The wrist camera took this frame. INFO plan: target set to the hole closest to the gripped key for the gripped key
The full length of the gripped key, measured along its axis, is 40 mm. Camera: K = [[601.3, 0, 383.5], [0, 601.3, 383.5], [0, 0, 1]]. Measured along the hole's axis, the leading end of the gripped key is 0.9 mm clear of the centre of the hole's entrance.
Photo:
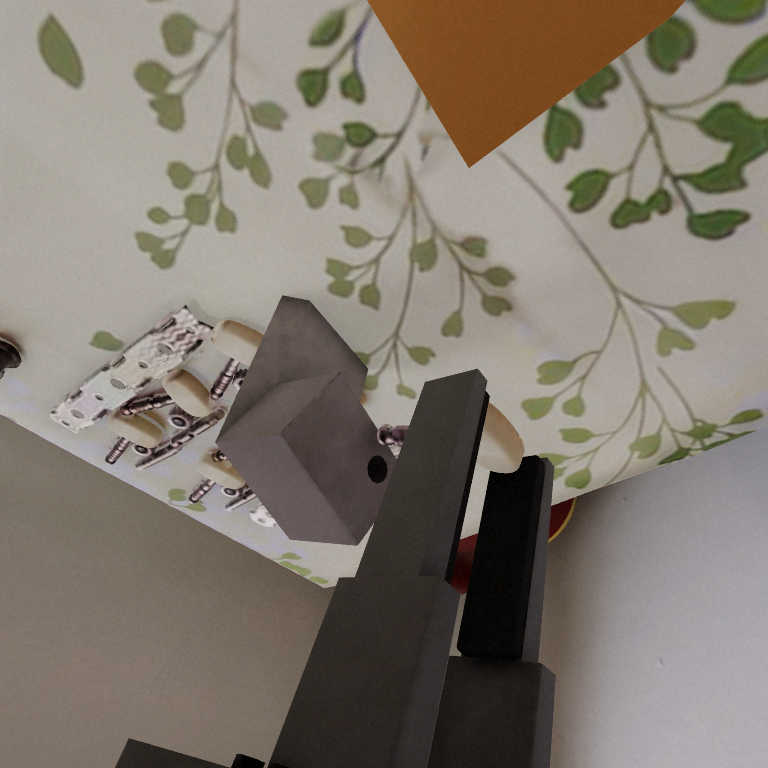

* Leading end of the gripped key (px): (383, 435)
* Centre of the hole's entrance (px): (377, 469)
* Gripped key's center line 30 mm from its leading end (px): (476, 435)
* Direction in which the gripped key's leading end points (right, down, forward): [-0.71, 0.06, 0.70]
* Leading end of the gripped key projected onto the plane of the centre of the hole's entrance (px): (381, 435)
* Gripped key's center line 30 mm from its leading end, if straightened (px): (475, 426)
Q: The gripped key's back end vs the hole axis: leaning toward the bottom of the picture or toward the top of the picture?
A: Down
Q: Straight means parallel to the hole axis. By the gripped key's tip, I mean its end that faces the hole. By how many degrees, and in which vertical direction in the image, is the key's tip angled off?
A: 3.8° up
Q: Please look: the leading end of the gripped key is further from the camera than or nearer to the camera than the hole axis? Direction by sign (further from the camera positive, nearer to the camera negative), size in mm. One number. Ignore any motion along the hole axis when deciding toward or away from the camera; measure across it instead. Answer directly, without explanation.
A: 2.1
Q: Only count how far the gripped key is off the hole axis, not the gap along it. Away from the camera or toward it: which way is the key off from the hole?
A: away
